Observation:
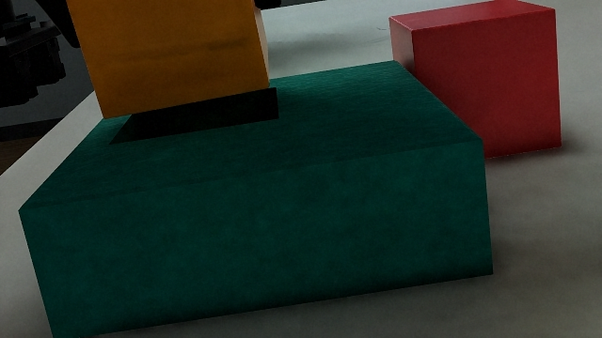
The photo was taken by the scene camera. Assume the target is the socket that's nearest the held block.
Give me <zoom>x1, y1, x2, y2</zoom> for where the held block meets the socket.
<zoom>60, 0, 350, 290</zoom>
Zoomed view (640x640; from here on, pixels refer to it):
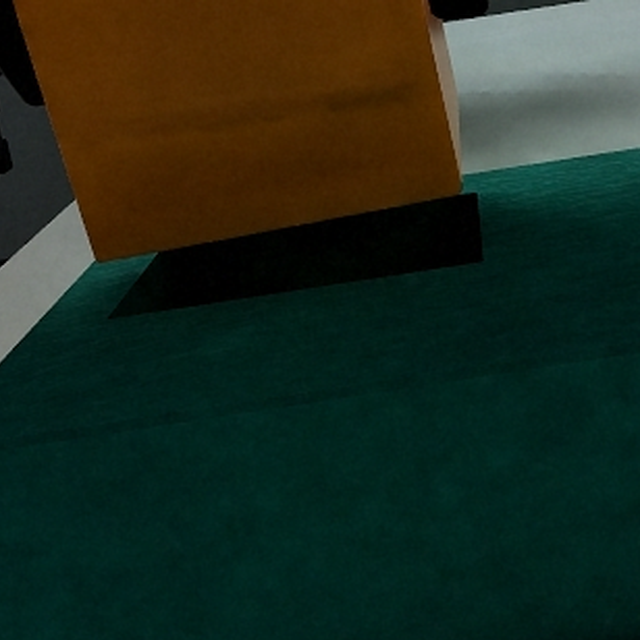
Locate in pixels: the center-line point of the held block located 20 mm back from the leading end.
(250, 7)
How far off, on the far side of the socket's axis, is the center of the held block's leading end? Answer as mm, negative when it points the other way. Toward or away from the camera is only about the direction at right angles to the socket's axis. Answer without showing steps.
-0.3
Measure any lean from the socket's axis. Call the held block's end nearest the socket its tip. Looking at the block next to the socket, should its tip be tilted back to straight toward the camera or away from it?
Its tip should be tilted back toward the camera.
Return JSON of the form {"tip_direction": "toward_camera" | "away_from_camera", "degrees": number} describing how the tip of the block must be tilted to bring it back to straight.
{"tip_direction": "toward_camera", "degrees": 7}
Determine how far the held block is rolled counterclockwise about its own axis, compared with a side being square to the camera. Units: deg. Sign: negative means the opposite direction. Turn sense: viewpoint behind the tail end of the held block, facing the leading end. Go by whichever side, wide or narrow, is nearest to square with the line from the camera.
-9
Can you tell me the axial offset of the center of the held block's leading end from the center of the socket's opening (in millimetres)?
9.3 mm
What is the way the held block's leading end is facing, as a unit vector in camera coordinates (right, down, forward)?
[0.18, 0.89, 0.42]
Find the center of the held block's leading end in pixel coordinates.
(293, 174)
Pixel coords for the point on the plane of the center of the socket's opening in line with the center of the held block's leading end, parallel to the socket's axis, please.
(308, 250)
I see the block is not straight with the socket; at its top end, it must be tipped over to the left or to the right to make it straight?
It must be tipped to the right.
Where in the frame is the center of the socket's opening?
(310, 249)
